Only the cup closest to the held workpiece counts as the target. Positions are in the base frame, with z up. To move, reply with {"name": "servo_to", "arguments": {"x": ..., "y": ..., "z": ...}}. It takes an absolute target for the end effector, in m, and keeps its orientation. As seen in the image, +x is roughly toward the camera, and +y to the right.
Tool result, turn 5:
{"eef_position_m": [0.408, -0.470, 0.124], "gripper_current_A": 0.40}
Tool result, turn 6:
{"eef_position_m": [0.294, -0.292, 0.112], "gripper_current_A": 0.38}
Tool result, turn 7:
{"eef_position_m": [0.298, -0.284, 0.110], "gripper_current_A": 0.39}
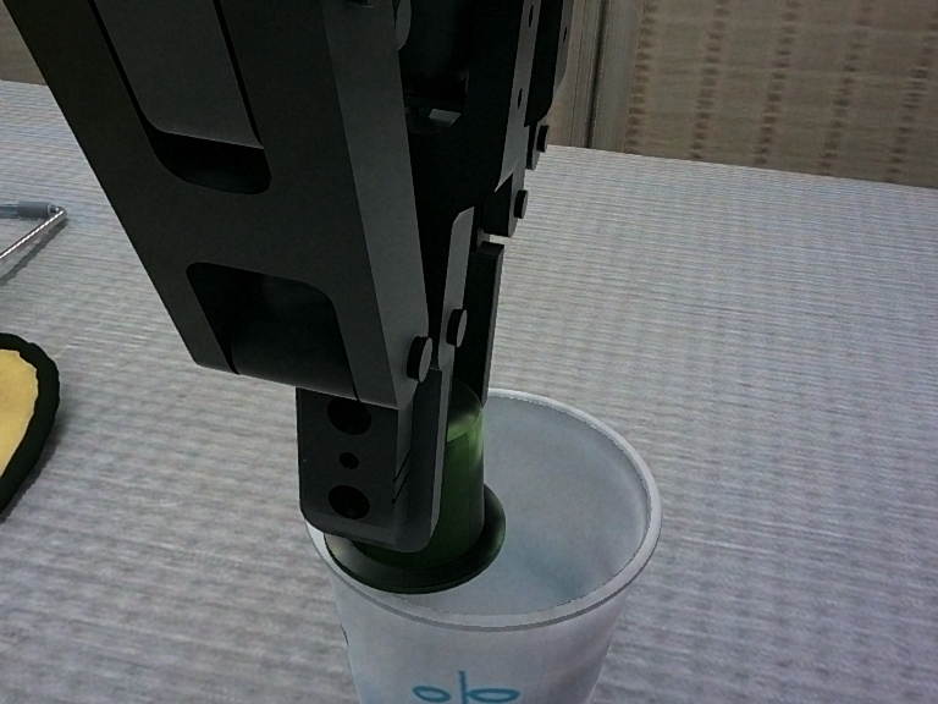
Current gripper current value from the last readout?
0.39 A

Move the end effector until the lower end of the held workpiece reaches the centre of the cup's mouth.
{"name": "servo_to", "arguments": {"x": 0.282, "y": -0.270, "z": 0.106}}

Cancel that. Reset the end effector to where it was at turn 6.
{"name": "servo_to", "arguments": {"x": 0.294, "y": -0.292, "z": 0.112}}
